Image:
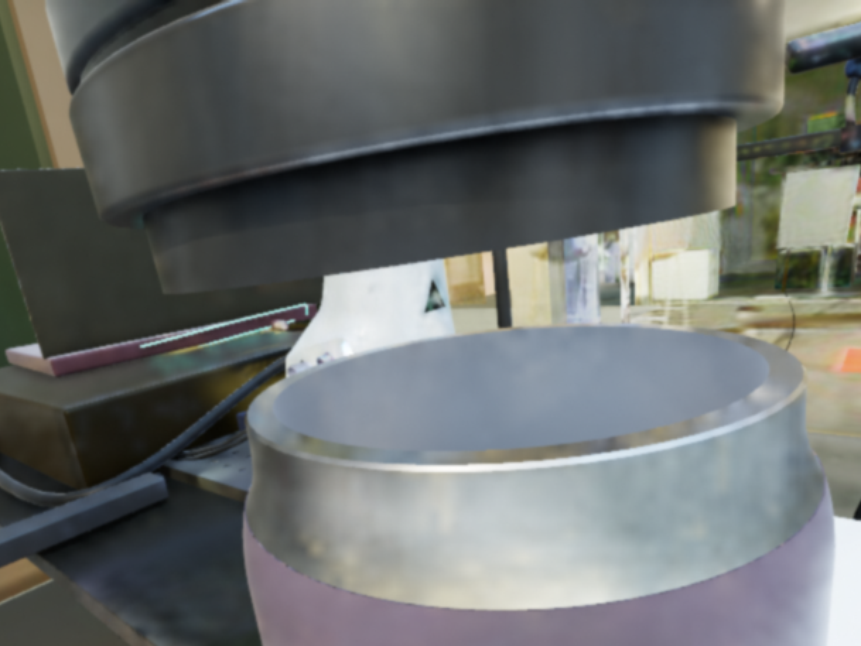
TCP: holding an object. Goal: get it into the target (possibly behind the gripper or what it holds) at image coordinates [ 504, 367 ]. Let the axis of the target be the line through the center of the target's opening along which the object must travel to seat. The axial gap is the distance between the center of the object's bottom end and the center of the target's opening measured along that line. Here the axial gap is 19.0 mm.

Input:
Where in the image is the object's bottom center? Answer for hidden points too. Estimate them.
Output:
[440, 246]
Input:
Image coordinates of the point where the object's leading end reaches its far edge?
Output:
[448, 240]
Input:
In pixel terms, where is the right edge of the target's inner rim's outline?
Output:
[744, 344]
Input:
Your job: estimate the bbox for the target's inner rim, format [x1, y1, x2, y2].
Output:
[273, 325, 770, 450]
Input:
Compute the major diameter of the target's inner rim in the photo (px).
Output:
498 px
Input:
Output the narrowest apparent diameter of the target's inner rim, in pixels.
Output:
119 px
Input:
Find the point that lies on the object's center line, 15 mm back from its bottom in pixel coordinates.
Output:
[423, 124]
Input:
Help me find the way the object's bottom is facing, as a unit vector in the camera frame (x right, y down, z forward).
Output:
[0.15, 0.95, 0.29]
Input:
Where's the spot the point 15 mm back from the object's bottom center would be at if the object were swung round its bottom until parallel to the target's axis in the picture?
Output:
[427, 124]
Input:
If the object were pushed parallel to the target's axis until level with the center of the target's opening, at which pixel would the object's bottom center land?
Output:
[455, 384]
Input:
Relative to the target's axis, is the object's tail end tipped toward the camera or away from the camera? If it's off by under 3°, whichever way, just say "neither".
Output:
neither
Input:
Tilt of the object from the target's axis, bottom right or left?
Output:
right
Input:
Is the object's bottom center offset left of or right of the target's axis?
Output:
left
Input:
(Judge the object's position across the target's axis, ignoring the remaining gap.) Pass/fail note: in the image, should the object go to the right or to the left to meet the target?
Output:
To the right
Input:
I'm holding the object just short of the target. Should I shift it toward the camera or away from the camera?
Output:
I should shift it away from the camera.
